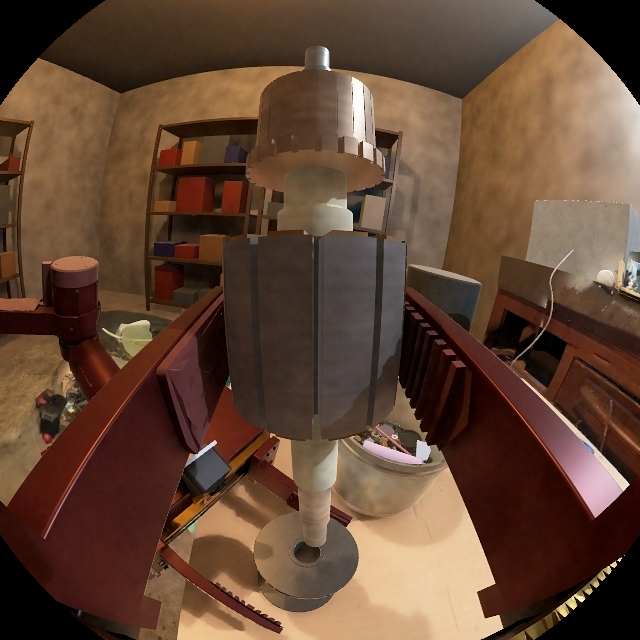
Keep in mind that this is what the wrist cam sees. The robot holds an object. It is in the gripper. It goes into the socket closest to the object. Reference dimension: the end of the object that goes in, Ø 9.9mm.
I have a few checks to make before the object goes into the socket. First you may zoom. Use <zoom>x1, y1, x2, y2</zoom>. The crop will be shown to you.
<zoom>230, 480, 340, 590</zoom>
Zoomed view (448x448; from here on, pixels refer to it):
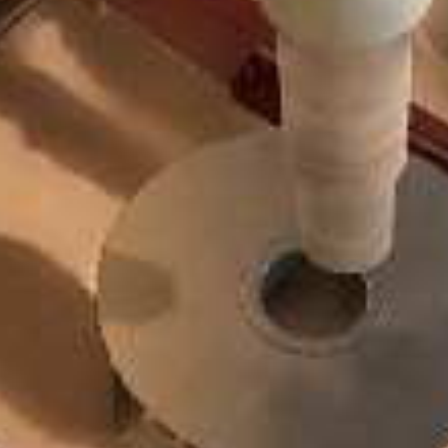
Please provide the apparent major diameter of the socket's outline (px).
108 px
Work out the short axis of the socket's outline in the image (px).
88 px
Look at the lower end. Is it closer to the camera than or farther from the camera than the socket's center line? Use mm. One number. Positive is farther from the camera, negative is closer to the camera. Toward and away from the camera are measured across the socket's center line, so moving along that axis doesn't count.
-1.7
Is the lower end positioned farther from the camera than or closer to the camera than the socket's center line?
Closer
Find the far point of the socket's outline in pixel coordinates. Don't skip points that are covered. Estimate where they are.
[328, 251]
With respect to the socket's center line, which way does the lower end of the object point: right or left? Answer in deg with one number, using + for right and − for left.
9
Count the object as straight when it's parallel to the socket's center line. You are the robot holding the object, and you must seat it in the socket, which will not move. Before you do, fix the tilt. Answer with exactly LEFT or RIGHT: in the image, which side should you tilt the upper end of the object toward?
RIGHT
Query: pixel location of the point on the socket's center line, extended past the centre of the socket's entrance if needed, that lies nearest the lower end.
[335, 226]
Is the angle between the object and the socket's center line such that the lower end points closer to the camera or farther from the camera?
Closer
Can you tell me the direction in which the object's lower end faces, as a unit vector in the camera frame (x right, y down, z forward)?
[-0.01, 0.98, 0.21]
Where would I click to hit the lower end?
[346, 242]
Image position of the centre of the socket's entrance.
[313, 292]
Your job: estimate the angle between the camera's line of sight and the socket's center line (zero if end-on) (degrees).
21 degrees
